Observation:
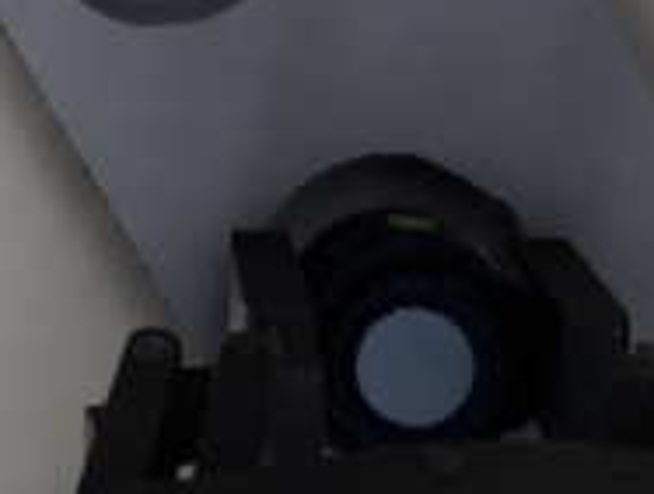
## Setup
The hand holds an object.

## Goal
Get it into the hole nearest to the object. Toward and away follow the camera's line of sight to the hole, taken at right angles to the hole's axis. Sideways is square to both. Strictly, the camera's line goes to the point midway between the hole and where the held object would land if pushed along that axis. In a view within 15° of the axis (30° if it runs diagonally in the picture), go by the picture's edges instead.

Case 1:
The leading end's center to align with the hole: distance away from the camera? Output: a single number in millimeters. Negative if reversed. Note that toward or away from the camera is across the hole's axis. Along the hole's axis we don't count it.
-3.2
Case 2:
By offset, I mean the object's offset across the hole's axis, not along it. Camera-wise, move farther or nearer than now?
Nearer
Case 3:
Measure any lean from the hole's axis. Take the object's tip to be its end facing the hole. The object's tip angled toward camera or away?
away
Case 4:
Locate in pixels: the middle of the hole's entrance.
(392,281)
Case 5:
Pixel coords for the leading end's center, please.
(400,320)
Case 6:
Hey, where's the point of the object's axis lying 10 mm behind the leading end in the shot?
(418,359)
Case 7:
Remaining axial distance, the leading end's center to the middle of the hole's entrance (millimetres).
3.3 mm
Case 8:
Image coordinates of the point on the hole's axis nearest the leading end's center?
(398,296)
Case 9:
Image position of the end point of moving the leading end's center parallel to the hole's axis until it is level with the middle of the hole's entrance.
(394,305)
